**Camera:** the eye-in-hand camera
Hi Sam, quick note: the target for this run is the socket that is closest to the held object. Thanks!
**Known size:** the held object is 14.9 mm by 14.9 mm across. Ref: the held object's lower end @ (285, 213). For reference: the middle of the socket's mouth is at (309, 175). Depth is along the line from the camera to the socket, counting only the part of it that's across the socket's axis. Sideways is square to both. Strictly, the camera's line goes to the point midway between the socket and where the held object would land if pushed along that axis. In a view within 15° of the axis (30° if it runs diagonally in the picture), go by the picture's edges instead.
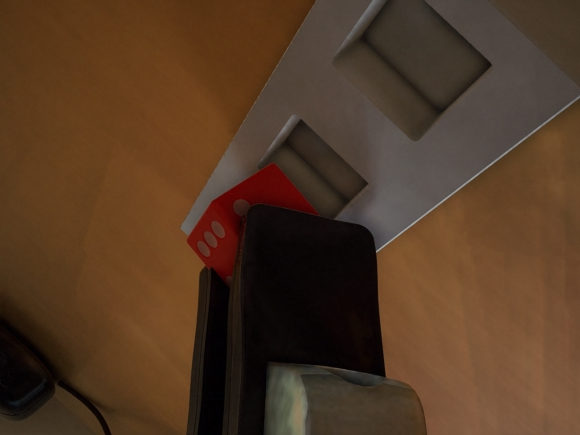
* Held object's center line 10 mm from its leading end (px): (246, 242)
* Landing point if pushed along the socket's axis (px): (297, 202)
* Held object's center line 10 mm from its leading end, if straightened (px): (251, 248)
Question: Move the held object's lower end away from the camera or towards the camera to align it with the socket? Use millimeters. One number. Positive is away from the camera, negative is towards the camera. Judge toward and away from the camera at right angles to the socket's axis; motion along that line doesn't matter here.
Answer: -8
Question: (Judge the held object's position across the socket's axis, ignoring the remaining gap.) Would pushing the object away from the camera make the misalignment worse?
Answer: Yes
